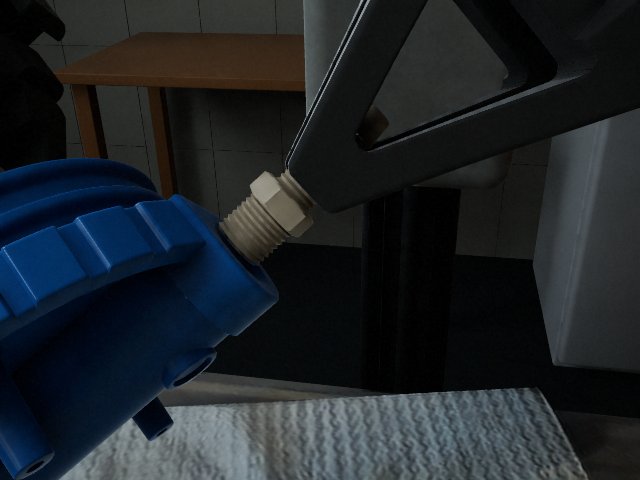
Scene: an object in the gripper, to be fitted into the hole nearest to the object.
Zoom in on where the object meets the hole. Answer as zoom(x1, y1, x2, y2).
zoom(150, 110, 390, 350)
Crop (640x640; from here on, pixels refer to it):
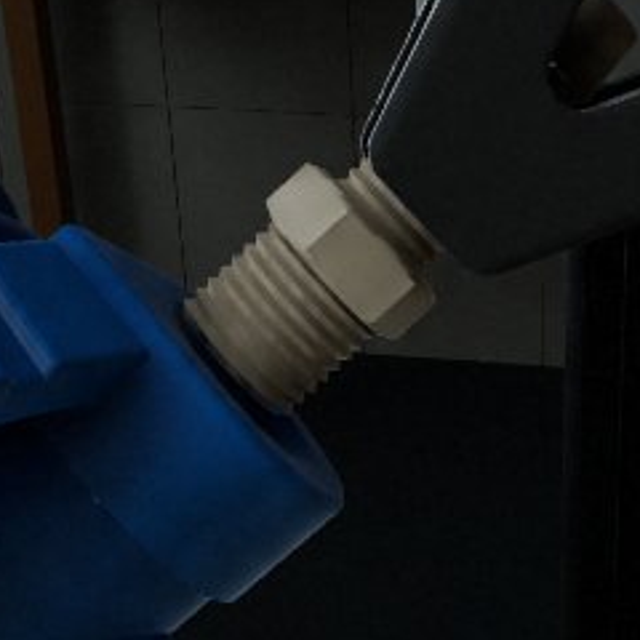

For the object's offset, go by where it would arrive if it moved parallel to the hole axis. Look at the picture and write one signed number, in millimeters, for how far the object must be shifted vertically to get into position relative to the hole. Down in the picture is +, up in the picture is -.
+2 mm

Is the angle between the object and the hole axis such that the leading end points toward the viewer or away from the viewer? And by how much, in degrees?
0.6 degrees toward

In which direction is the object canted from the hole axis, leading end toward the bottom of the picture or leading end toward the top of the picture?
down
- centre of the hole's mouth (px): (243, 382)
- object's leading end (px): (232, 362)
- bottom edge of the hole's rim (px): (307, 457)
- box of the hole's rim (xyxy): [176, 308, 308, 458]
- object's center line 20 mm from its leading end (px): (403, 205)
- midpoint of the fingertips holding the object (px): (411, 214)
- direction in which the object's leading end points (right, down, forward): [-0.74, 0.67, 0.04]

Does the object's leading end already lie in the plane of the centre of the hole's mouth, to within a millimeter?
yes
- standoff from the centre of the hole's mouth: 0.001 m
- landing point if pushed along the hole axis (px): (225, 368)
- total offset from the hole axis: 0.003 m
